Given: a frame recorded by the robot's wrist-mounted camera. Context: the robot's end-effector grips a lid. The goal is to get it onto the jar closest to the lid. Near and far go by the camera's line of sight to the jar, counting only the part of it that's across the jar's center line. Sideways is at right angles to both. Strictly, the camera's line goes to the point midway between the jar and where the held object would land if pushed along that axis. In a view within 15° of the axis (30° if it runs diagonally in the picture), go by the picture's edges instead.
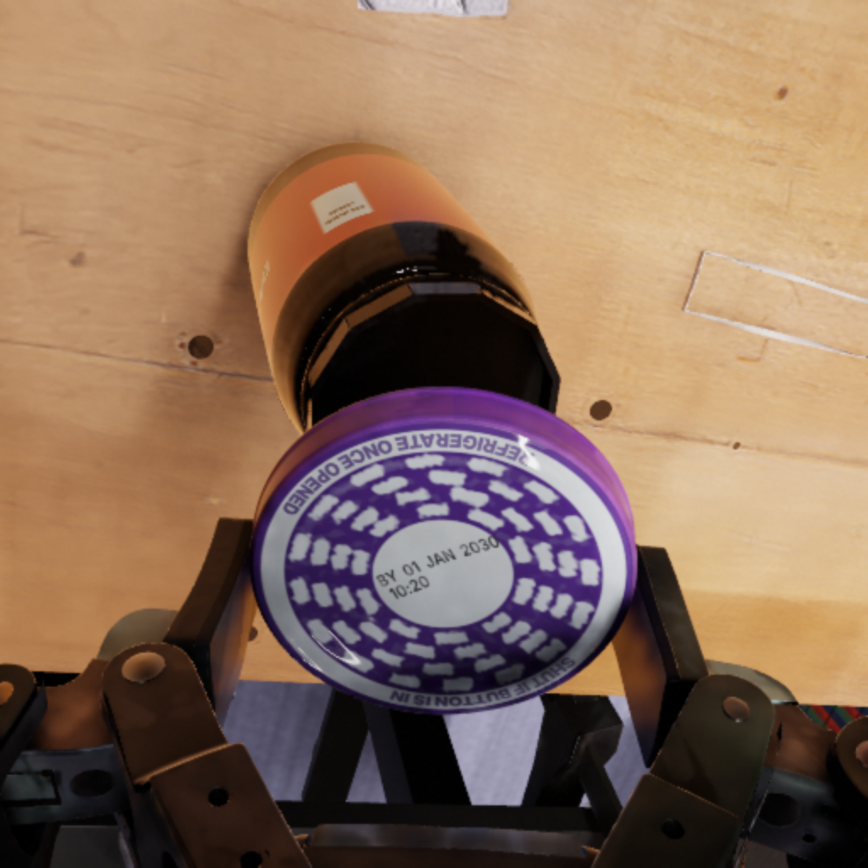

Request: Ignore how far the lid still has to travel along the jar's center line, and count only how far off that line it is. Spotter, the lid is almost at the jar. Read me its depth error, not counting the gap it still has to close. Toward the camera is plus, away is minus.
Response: +9.3 mm
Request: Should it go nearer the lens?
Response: No
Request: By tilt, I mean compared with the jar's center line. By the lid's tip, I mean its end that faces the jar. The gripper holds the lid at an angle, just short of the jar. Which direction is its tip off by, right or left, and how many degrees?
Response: Right, 14 degrees
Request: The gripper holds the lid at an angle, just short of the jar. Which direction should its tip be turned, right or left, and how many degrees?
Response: Left, 14 degrees
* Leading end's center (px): (443,549)
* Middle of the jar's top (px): (438,413)
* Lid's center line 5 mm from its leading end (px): (442,568)
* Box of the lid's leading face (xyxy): [253, 385, 634, 683]
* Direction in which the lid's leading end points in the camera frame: [0.02, -0.54, 0.84]
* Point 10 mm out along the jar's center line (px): (448,433)
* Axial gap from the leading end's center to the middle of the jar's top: 58.7 mm
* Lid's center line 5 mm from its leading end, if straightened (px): (450,566)
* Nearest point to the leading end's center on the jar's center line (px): (513,562)
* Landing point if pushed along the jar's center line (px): (382,400)
